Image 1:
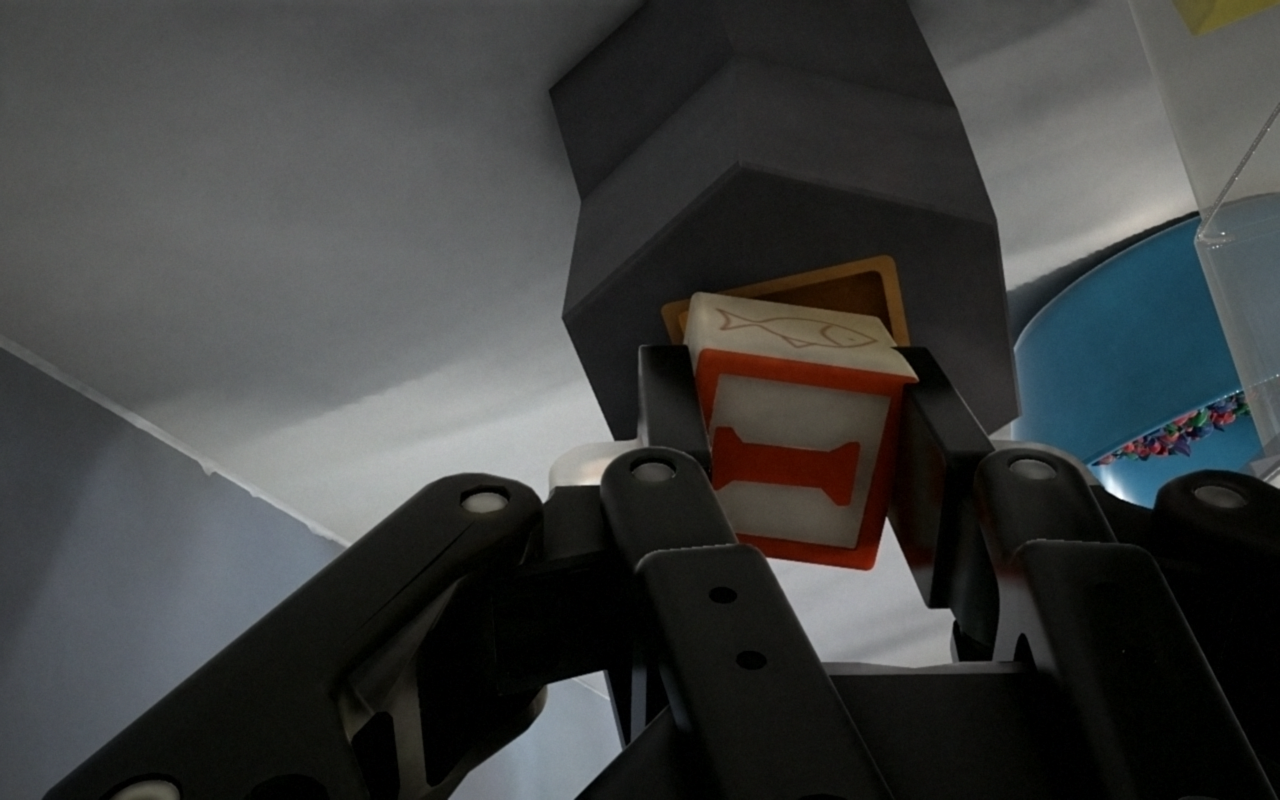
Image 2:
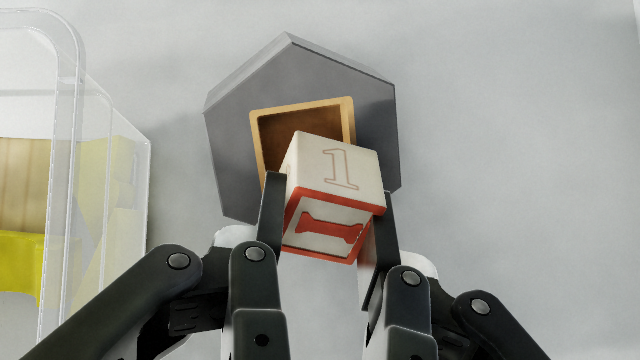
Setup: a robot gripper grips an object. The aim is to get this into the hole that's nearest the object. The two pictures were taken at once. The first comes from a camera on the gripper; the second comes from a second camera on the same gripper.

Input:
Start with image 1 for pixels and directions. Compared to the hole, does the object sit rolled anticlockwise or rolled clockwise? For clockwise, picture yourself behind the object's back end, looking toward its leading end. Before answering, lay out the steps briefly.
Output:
Across its leading end, its midline runs from [676, 378] to [862, 403]
Matched to the hole, that would run from [678, 416] to [861, 365]
So it's rolled about 25° clockwise
=> Clockwise

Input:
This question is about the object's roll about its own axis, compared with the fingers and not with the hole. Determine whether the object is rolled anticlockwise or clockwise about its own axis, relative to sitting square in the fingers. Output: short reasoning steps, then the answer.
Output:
Across its leading end, its midline runs from [676, 378] to [862, 403]
Square in the fingers, that would run from [674, 389] to [863, 392]
So it's rolled about 7° clockwise
=> Clockwise

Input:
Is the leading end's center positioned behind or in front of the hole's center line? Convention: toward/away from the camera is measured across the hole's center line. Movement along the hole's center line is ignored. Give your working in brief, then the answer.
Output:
Image 1: leading end at [769, 391], hole at [797, 369]
Image 2: leading end at [322, 170], hole at [306, 152]
Let g be the gap along the axis, d the offset away from image 1's camera, and s the offset to the right in image 1
s ≈ -4.9 mm
In image 1 it looks 3.1 mm out along the axis: 0.63 g + 0.78 d + 0.02 s = 3.1
In image 2 it looks 8.1 mm out along the axis: 0.33 g - 0.89 d - 0.33 s = 8.1
Solving: g = 9.7 mm, d = -3.7 mm
=> In front

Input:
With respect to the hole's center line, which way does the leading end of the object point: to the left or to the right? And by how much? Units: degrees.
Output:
5° left

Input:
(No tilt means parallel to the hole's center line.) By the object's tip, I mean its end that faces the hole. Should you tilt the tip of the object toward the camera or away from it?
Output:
toward

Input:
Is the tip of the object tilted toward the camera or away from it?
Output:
away
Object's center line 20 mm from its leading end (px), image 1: [782, 435]
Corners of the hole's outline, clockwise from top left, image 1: [674, 314], [879, 268], [912, 422], [725, 457]
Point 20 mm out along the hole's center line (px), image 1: [804, 449]
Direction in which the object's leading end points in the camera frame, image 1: [0.01, -0.33, 0.94]
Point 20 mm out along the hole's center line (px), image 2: [313, 170]
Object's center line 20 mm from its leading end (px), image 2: [324, 209]
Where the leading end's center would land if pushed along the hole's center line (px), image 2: [319, 161]
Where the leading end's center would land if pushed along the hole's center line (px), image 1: [767, 354]
